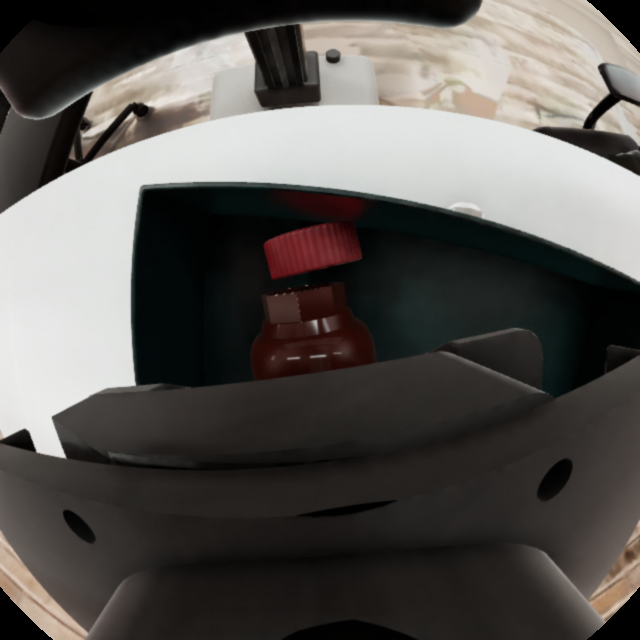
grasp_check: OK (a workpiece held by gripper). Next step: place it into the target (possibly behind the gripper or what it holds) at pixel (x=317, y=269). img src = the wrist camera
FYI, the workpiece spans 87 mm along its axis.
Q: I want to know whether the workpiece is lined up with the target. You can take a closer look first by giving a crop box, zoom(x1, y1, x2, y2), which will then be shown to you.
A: zoom(180, 230, 400, 450)
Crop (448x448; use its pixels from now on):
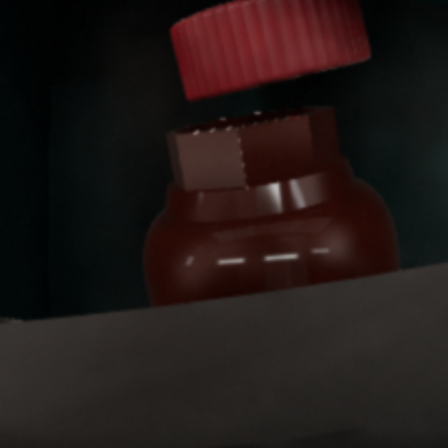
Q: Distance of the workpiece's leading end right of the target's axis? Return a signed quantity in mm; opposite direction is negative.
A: -7.0
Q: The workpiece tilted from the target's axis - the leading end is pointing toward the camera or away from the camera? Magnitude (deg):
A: 0 degrees
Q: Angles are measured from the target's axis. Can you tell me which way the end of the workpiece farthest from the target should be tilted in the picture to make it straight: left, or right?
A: Right
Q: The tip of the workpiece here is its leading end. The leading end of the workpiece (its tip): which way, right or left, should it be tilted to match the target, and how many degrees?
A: Left, 5°
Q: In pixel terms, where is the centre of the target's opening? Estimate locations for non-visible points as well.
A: (279, 79)
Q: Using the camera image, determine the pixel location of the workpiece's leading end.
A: (247, 118)
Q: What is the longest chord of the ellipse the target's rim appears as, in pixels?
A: 166 px
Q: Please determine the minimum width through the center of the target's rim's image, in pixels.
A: 3 px
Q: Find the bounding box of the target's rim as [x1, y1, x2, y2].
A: [199, 61, 360, 99]
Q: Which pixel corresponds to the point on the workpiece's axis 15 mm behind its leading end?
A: (261, 204)
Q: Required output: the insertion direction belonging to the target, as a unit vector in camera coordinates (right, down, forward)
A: [-0.23, -0.95, -0.19]
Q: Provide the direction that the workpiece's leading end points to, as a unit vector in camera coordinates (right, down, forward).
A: [-0.15, -0.97, -0.18]
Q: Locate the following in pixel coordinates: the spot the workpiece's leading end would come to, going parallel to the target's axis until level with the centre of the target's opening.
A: (240, 89)
